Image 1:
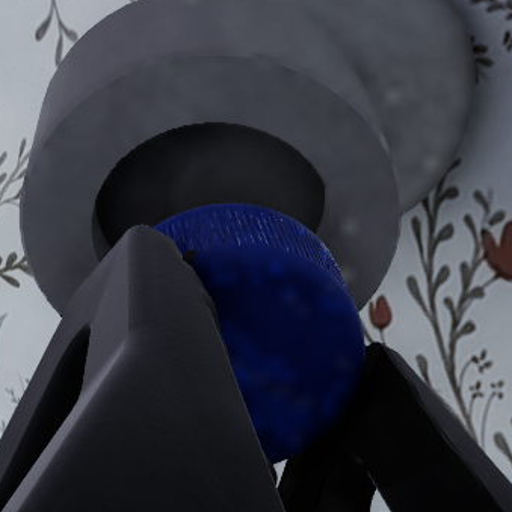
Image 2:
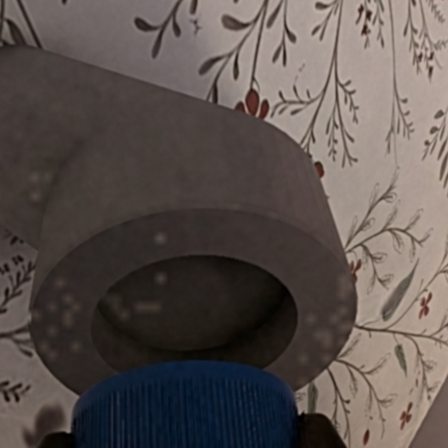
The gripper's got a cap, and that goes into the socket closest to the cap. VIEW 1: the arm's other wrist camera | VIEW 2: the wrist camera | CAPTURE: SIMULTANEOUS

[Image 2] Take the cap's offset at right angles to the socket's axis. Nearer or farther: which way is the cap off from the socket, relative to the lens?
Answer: Nearer

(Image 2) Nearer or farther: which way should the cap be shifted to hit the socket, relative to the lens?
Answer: Farther

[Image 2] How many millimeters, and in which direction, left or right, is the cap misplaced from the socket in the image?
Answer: 2.3 mm, left

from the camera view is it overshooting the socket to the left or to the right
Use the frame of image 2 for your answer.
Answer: to the left

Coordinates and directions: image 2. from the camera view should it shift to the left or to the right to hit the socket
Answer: to the right

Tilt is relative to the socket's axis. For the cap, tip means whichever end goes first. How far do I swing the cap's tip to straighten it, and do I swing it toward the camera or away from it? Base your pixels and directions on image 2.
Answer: 10°, away from the camera
